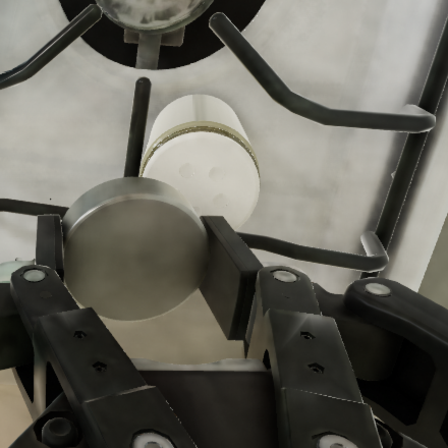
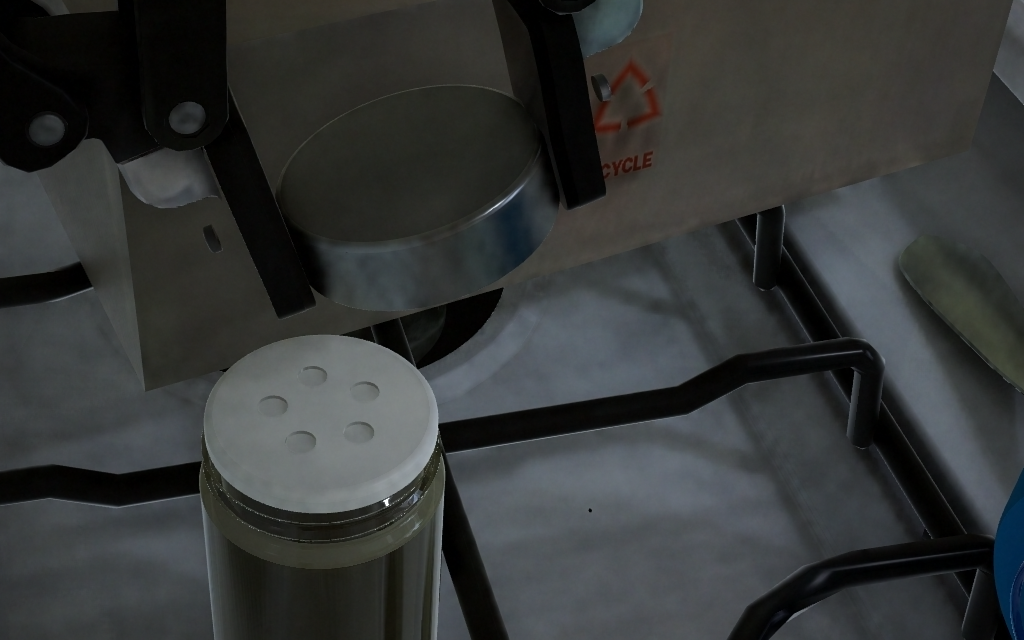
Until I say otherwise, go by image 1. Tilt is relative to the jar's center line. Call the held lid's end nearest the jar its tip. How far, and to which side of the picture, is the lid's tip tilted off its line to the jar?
15° to the left

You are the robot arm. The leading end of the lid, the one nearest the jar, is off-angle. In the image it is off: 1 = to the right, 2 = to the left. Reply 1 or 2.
2

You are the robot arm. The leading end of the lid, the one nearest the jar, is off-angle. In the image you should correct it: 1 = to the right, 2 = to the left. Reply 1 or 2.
1

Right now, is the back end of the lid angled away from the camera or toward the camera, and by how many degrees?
Away from the camera, 7 degrees

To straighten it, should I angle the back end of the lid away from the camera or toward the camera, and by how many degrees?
Toward the camera, 7 degrees

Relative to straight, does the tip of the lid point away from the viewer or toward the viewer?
toward

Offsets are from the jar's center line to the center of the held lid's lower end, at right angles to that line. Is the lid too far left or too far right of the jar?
left

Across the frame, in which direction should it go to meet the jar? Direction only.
right

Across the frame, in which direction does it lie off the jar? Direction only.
left

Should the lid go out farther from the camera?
No
